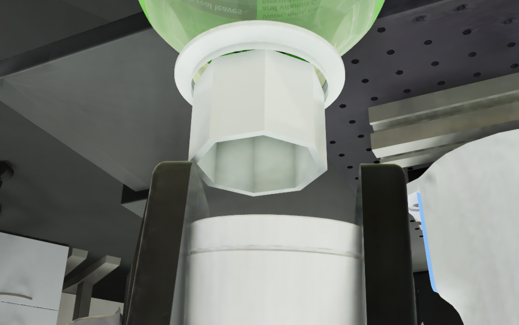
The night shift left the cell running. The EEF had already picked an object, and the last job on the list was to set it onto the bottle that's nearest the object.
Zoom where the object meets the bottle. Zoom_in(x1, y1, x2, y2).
zoom_in(120, 15, 430, 325)
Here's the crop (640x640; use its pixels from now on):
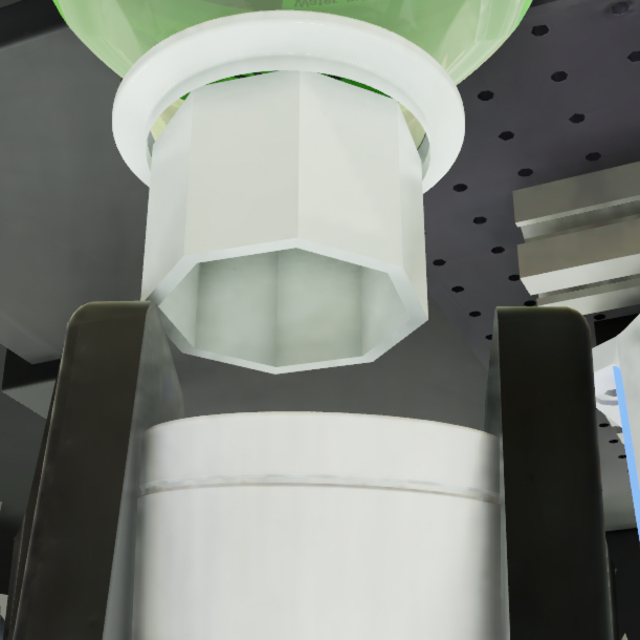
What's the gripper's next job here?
Tilt the object's back end 13° nearer to the camera, pivoting on its leading end. Shift the object 3 mm to the left. Then guide it straight on.
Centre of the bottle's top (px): (284, 313)
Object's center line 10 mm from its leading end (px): (321, 568)
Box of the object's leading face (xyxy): [139, 406, 510, 468]
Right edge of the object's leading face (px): (508, 446)
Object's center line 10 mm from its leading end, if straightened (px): (324, 563)
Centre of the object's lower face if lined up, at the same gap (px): (282, 444)
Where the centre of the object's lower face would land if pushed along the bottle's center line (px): (323, 310)
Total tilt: 13°
